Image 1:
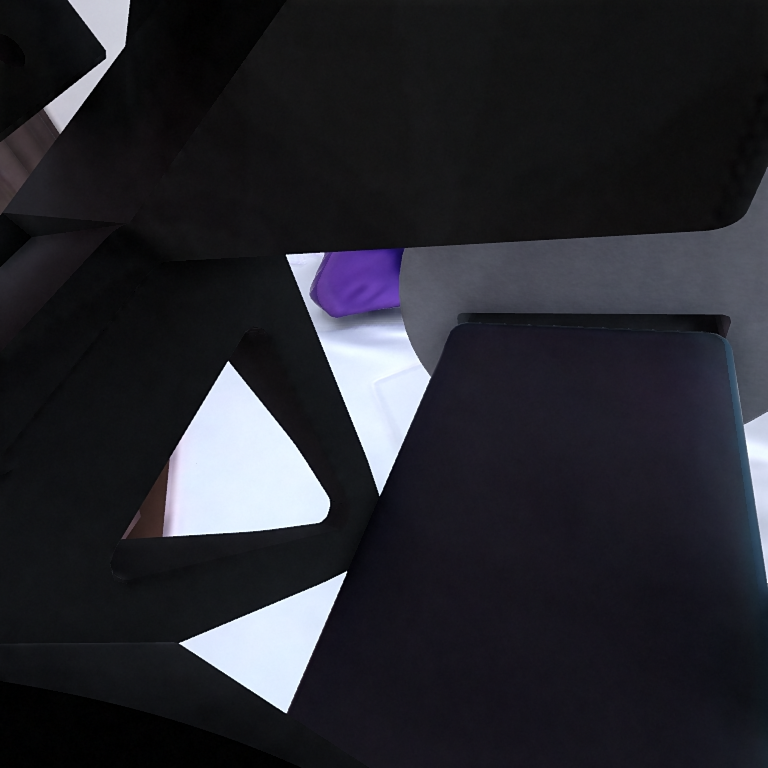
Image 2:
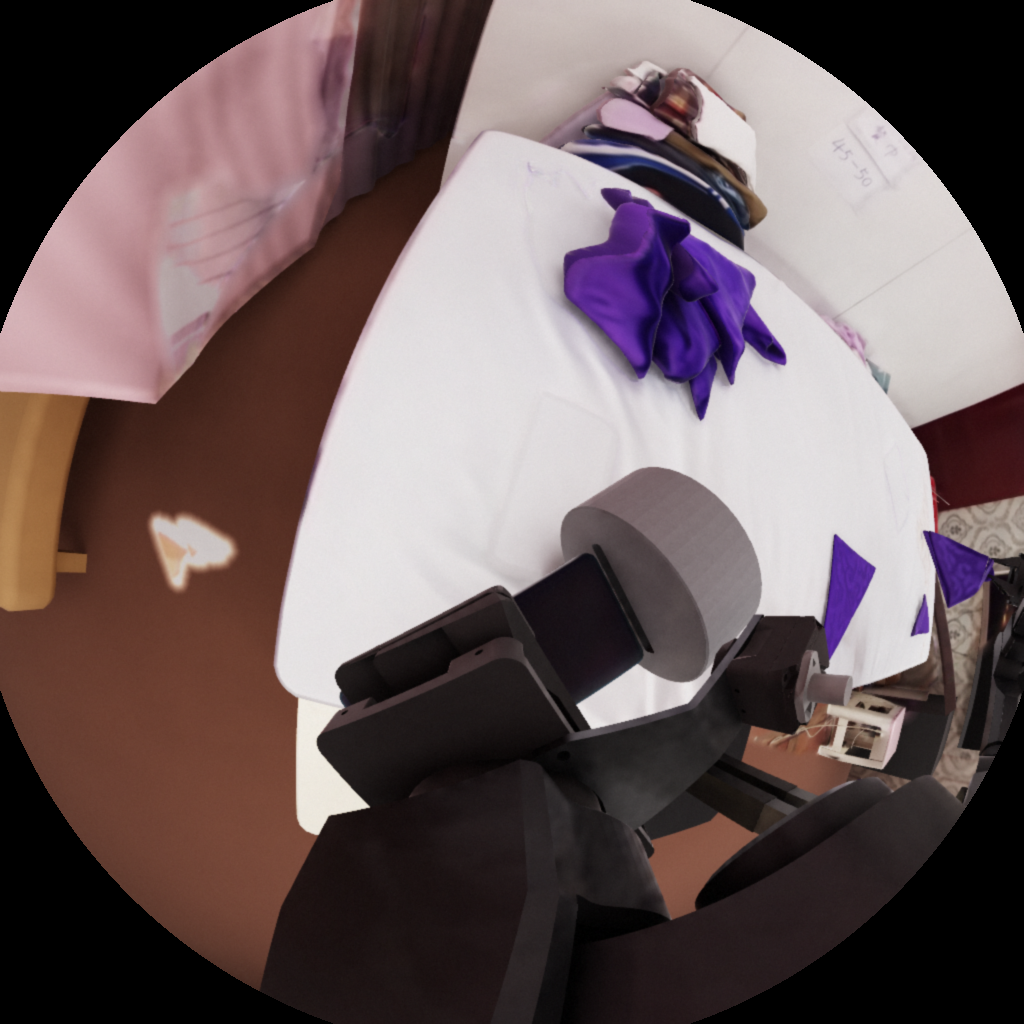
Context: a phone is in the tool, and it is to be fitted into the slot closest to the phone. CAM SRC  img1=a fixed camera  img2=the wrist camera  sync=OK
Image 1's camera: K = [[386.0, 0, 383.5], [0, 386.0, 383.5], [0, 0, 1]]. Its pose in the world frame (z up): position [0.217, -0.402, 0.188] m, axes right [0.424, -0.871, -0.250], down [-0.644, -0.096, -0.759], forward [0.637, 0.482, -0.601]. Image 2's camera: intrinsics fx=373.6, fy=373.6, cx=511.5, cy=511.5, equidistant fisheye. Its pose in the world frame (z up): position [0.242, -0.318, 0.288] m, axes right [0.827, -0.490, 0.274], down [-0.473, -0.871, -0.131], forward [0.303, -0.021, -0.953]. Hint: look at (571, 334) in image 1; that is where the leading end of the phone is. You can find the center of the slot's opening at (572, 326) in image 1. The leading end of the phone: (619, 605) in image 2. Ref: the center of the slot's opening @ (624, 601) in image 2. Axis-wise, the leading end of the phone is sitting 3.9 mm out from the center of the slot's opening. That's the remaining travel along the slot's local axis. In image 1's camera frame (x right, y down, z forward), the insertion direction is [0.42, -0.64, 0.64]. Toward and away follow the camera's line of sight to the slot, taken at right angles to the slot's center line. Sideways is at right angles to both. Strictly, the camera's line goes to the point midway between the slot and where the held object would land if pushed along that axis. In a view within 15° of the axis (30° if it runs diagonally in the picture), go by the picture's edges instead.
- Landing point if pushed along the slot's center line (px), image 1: (572, 326)
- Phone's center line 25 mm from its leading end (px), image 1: (560, 398)
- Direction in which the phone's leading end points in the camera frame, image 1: [0.38, -0.75, 0.54]
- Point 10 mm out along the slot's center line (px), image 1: (569, 345)
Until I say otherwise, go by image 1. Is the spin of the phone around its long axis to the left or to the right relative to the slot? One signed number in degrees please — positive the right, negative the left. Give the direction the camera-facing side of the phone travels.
+2
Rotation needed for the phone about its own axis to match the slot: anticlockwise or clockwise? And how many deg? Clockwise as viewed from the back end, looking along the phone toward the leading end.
Anticlockwise, 2°
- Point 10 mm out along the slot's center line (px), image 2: (611, 612)
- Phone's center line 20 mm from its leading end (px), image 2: (589, 626)
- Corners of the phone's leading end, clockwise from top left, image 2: (589, 551), (594, 552), (646, 655), (639, 651)
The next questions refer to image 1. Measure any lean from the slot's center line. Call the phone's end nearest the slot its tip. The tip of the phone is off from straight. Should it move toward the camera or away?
away
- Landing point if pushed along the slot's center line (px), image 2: (624, 601)
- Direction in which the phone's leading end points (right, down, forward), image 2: [0.86, -0.49, 0.16]
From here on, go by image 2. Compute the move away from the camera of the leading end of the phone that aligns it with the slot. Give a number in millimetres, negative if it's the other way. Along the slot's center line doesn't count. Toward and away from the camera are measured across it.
0.0
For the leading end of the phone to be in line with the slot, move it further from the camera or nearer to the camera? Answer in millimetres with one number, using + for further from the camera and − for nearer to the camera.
0.0
